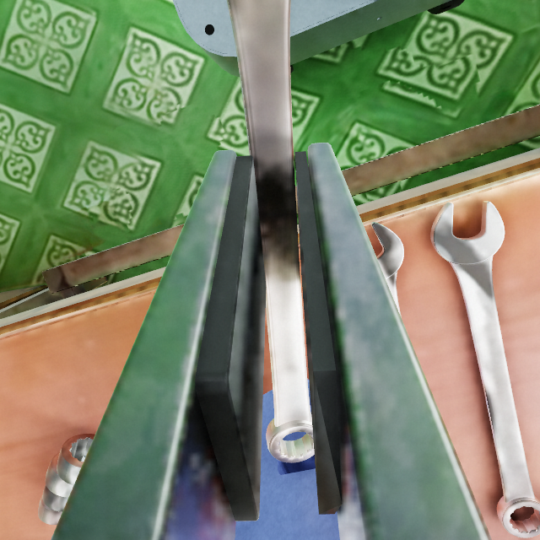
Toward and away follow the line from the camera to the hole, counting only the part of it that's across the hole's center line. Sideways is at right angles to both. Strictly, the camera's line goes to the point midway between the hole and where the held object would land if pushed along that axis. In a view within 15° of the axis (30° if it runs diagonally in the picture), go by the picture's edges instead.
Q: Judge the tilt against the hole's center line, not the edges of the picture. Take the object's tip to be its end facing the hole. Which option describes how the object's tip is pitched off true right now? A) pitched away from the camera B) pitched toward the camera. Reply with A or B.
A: B
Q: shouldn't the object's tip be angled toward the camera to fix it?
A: no
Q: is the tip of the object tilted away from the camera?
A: no
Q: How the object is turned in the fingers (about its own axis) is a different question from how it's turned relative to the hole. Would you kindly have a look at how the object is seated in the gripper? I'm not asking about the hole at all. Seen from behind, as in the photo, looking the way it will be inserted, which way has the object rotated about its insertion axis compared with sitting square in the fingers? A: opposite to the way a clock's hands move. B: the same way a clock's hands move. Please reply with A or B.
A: A
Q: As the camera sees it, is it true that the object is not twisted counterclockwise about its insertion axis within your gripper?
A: No
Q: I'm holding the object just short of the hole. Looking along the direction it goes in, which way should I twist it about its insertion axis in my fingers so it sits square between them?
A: Clockwise
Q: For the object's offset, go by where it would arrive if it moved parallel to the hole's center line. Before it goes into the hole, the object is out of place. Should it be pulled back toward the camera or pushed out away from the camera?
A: Pushed out
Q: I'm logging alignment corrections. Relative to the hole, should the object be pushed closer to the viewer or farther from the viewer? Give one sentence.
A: It should be pushed farther from the viewer.
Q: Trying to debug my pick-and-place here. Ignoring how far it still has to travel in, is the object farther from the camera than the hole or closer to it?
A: Closer
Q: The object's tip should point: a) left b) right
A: b
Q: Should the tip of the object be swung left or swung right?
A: It should be swung right.
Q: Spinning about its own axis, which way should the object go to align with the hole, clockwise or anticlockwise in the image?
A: It should go clockwise.
